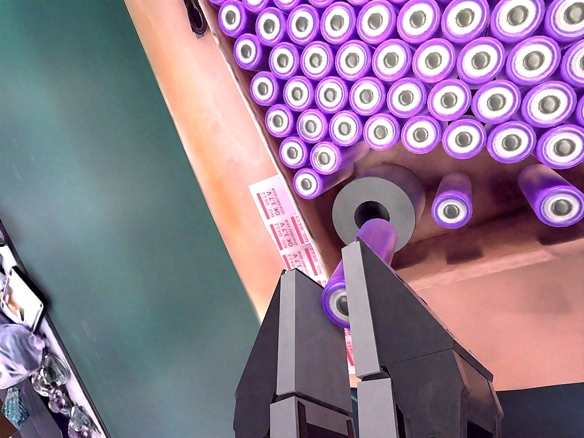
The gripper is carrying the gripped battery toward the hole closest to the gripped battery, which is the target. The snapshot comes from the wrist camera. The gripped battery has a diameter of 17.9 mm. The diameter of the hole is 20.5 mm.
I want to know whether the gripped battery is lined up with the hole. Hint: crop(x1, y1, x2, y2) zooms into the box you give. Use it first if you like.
crop(310, 160, 460, 310)
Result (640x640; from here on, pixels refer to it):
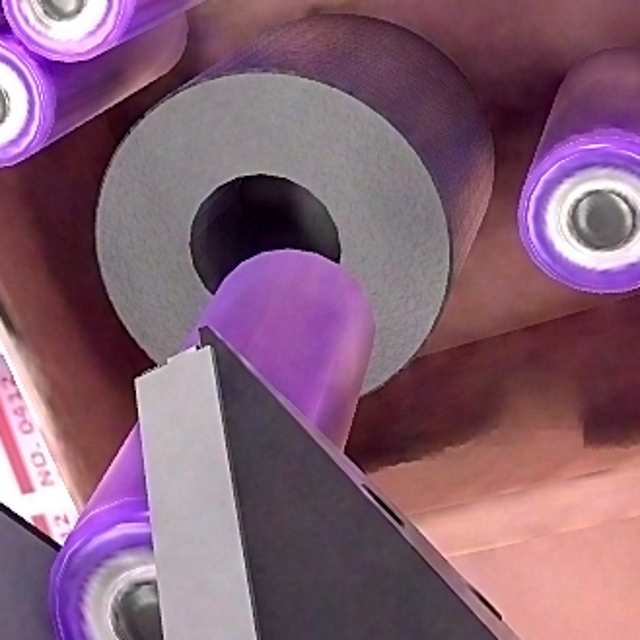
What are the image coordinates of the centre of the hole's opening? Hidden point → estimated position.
(263,248)
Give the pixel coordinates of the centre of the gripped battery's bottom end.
(292,322)
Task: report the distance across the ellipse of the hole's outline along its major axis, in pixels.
155 px
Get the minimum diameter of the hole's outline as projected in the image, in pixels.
142 px
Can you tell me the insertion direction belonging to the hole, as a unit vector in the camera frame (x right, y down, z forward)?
[0.44, -0.29, 0.85]
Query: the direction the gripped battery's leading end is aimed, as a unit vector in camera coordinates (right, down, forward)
[0.37, -0.30, 0.88]
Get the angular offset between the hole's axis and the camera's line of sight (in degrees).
22°
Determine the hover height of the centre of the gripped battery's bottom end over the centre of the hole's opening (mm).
33.2 mm
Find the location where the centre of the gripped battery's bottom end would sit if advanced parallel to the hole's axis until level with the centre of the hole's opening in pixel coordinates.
(349,240)
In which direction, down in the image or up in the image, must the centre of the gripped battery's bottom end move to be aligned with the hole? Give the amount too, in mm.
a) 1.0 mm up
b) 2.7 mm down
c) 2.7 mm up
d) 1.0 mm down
b
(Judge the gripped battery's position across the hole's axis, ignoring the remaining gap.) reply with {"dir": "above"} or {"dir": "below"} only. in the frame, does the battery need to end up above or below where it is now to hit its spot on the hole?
{"dir": "below"}
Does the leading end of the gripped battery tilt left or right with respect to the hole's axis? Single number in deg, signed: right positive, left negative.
-4
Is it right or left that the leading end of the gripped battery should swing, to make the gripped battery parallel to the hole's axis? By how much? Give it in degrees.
right, 4°
